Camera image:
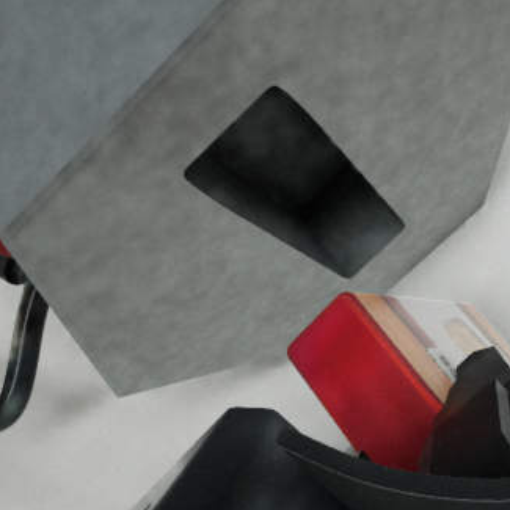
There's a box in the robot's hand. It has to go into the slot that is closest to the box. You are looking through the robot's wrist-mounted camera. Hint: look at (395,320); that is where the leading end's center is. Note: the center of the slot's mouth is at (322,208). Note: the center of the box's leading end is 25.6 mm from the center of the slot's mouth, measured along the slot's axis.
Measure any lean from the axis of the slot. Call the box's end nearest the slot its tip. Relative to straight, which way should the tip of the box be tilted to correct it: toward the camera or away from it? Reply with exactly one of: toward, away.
away
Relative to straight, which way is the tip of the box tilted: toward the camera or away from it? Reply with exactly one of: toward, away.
toward
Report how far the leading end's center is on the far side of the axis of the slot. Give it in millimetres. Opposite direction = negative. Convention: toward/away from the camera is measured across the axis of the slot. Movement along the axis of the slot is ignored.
+15.1
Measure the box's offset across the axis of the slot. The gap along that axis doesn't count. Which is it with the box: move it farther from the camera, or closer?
Move it closer to the camera, 15.1 mm.
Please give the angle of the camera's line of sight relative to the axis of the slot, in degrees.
60°
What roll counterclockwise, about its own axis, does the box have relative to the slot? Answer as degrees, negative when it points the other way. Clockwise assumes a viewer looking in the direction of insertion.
+11
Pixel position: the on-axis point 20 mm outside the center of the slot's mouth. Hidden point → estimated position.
(377,273)
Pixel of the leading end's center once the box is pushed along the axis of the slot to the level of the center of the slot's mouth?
(330,242)
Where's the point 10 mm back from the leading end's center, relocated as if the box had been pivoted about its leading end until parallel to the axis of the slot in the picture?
(423,353)
